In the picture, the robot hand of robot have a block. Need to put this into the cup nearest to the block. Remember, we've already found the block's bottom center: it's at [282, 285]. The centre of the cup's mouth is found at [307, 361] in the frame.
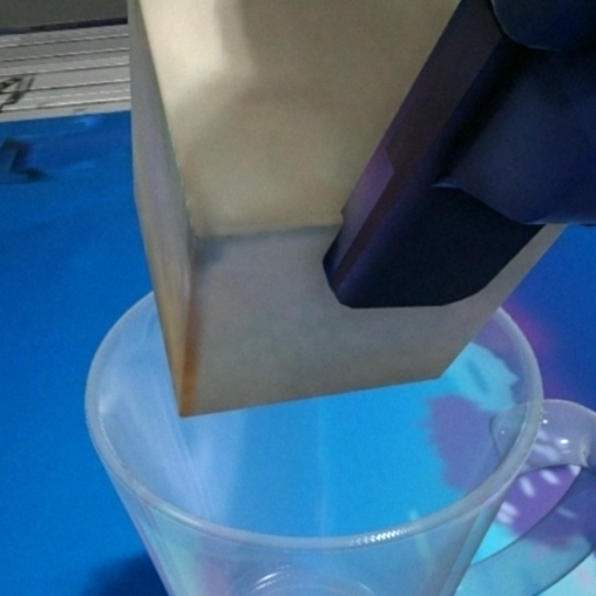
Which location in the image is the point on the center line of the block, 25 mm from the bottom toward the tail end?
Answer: [308, 196]
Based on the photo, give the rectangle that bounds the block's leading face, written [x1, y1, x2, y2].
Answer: [133, 173, 440, 420]
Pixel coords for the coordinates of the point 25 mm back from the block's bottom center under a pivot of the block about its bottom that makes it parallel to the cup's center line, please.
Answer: [279, 159]
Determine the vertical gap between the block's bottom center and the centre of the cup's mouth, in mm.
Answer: 13 mm
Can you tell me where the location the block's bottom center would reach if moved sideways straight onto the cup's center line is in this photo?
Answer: [307, 308]
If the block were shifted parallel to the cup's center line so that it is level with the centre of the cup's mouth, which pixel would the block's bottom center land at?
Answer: [284, 338]
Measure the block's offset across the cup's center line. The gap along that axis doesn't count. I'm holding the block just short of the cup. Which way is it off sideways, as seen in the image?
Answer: Left.
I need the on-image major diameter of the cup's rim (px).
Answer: 438 px
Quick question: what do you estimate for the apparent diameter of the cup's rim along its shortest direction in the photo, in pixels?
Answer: 286 px
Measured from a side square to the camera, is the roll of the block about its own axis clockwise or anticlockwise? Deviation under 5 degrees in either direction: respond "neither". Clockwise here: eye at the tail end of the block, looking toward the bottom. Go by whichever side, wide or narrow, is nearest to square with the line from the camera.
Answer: Anticlockwise
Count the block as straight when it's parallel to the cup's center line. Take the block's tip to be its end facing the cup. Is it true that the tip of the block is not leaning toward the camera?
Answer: Yes
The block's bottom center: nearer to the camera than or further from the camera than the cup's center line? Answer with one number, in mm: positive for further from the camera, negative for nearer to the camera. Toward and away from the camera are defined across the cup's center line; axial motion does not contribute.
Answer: 8
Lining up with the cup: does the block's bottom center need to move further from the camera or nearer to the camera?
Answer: Nearer
